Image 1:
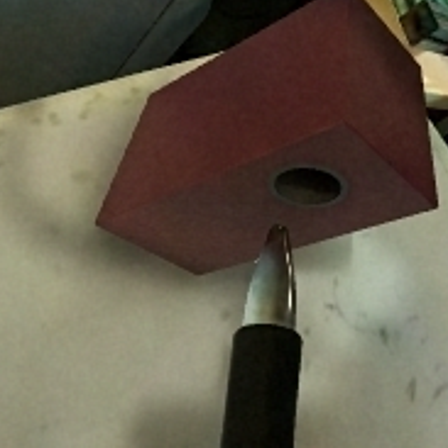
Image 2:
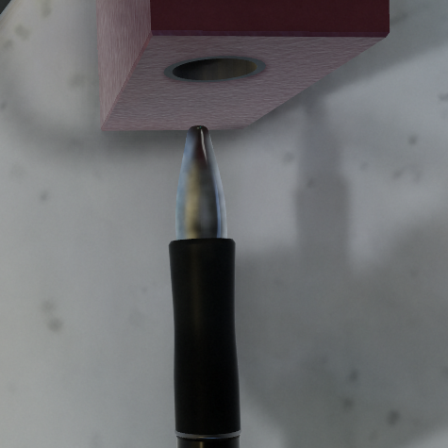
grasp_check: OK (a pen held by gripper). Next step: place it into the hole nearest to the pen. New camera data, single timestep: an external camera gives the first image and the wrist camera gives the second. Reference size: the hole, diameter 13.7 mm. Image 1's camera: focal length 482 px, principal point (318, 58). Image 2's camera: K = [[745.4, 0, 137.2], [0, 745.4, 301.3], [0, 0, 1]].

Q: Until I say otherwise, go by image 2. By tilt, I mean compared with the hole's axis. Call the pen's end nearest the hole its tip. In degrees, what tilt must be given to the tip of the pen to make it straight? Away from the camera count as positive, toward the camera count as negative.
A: -3°
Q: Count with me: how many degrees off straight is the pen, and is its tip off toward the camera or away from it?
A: 3 degrees, away from the camera.
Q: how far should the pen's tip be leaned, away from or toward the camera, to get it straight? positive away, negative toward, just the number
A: -3°
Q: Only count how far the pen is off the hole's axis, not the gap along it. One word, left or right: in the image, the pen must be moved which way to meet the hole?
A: right
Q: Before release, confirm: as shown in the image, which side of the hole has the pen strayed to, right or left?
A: Left
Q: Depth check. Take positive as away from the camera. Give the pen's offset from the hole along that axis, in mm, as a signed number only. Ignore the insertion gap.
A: +4.0
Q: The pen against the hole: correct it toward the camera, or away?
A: toward the camera
